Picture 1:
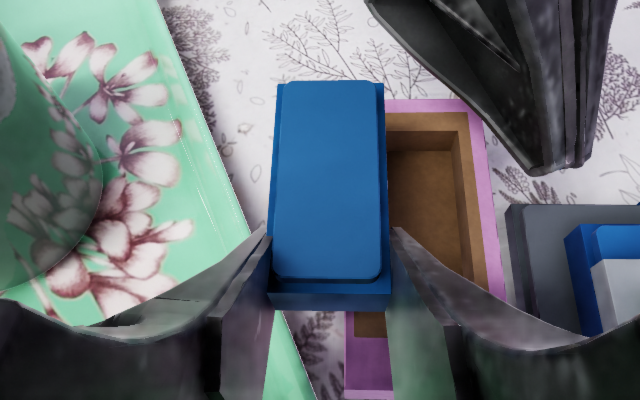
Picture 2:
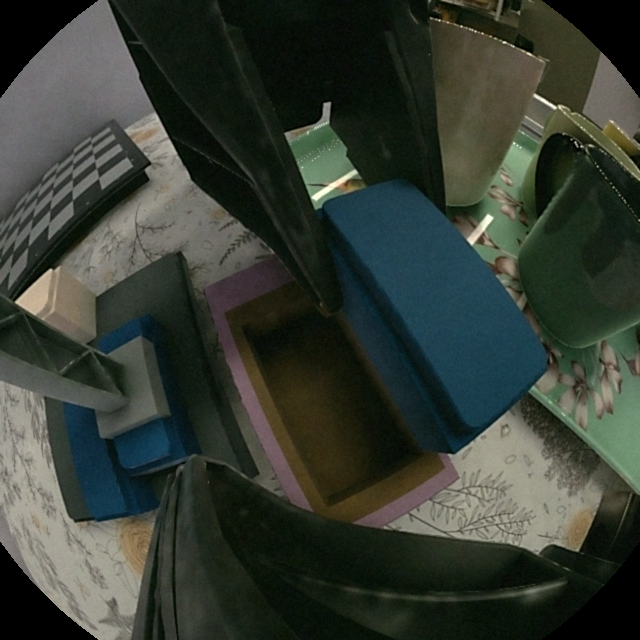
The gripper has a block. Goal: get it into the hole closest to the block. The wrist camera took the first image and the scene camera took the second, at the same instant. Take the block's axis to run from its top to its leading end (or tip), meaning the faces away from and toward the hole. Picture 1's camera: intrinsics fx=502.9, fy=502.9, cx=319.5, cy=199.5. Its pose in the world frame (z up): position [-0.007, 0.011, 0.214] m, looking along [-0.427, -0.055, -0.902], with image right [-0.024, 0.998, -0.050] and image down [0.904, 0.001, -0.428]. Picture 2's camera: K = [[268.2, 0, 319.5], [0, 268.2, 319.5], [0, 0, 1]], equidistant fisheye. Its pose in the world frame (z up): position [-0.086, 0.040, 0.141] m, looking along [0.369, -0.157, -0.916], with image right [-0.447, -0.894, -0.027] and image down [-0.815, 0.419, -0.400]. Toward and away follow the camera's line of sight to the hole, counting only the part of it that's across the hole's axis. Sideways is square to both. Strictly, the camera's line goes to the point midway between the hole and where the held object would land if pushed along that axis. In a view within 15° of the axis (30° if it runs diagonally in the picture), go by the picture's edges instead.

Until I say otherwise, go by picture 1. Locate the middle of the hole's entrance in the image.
[416, 213]

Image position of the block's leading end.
[330, 207]

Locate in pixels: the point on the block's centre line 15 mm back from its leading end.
[328, 184]

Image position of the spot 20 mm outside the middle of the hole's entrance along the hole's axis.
[424, 186]

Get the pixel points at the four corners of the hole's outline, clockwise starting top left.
[364, 131], [458, 130], [478, 312], [367, 310]

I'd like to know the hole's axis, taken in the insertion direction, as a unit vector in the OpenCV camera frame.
[0.05, 0.43, 0.90]

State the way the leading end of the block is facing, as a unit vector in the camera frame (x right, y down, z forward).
[0.04, 0.42, 0.90]

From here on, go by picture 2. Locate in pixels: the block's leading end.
[409, 319]

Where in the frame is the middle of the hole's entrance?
[327, 391]

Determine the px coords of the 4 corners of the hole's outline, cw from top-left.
[241, 326], [327, 286], [424, 454], [327, 508]

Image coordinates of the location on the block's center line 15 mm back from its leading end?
[426, 293]

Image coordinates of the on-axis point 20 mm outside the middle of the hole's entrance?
[328, 378]

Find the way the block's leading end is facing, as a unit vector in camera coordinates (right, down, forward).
[0.03, 0.40, 0.92]

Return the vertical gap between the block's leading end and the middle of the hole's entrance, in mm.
16 mm

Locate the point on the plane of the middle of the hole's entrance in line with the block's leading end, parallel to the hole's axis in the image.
[396, 338]

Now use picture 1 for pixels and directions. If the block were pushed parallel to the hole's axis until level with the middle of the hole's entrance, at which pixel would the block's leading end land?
[331, 226]

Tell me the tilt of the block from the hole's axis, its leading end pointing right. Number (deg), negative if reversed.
0

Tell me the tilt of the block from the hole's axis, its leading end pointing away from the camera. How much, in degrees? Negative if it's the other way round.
0

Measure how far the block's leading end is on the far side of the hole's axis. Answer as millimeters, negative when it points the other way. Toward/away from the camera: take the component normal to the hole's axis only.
-8

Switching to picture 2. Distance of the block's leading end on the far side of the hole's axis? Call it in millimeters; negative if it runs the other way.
26
